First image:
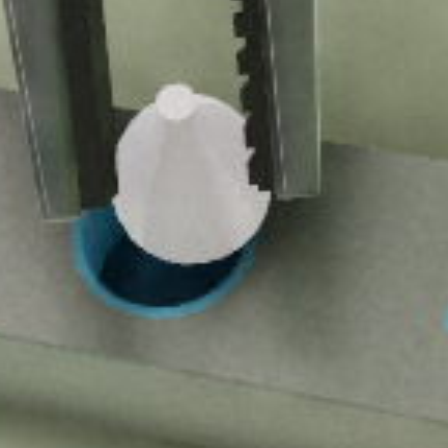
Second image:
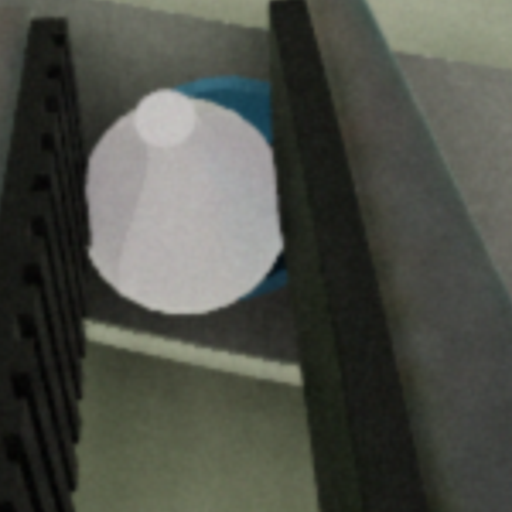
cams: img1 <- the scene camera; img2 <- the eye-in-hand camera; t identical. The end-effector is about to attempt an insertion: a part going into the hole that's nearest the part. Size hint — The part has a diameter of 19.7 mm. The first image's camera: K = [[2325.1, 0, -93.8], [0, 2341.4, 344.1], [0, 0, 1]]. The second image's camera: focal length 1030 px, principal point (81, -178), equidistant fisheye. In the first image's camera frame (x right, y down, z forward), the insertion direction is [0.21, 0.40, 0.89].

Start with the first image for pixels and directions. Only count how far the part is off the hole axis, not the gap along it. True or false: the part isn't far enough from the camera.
False
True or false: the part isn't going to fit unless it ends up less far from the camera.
True
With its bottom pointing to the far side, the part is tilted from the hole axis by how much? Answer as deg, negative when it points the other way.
+4
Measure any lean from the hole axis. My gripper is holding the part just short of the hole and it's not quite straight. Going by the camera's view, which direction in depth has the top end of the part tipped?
Toward the camera
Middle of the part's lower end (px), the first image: (192, 192)
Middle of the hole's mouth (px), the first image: (163, 231)
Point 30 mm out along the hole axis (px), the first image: (135, 115)
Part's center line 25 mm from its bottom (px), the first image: (176, 106)
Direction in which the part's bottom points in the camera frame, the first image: [0.19, 0.33, 0.92]
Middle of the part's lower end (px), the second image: (186, 218)
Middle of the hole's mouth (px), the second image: (225, 185)
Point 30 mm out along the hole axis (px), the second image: (224, 84)
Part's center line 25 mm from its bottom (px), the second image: (166, 122)
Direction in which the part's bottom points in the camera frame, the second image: [0.15, 0.63, 0.76]
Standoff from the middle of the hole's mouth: 2.8 mm
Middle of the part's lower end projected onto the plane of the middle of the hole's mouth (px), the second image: (187, 224)
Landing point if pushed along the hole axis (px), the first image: (194, 202)
